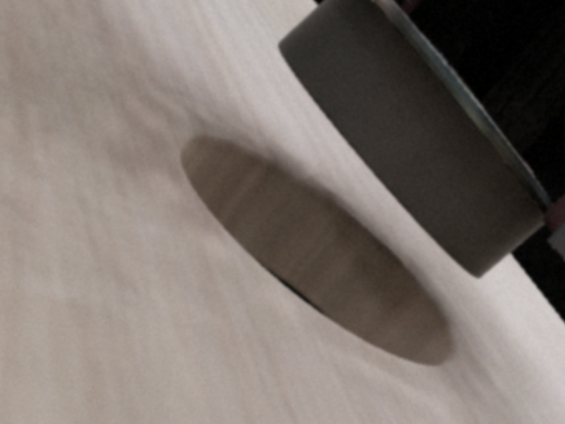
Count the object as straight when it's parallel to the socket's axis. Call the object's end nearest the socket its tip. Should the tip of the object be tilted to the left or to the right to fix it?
The tip should be tilted to the right.

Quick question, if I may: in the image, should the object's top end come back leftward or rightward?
It should come back 9.0° leftward.

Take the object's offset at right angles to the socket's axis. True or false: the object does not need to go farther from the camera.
True

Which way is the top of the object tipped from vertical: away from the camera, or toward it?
away

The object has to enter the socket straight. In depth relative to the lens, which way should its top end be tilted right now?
Toward the lens
